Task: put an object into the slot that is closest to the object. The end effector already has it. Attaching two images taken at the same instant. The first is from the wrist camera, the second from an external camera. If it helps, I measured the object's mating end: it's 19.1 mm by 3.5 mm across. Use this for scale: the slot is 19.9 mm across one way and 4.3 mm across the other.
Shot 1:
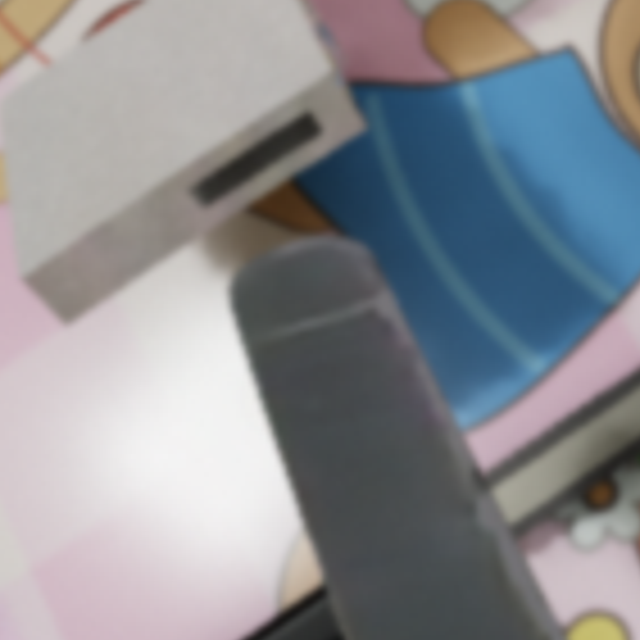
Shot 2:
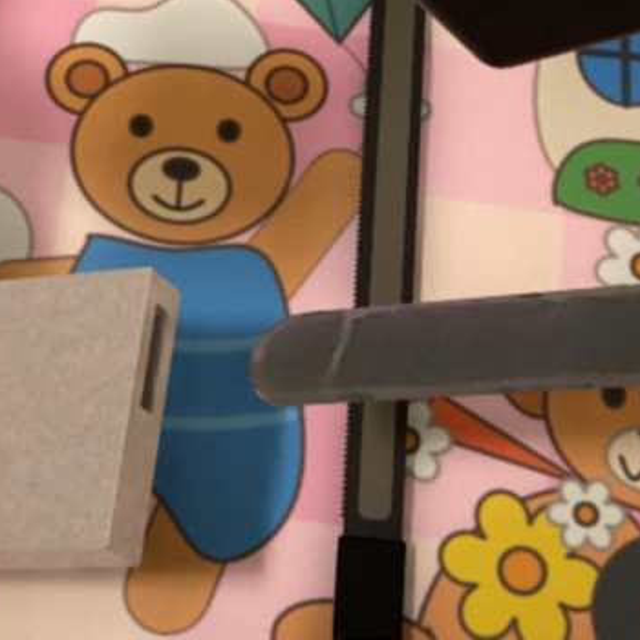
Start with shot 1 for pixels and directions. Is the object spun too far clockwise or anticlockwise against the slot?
clockwise

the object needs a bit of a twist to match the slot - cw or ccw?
ccw

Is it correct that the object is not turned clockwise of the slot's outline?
No

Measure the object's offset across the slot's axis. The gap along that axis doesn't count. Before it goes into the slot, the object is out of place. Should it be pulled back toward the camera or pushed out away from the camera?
Pulled back

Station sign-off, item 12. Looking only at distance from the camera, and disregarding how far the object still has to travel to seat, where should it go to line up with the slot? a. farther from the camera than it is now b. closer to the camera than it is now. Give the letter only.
b

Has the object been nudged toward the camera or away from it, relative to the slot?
Away from it
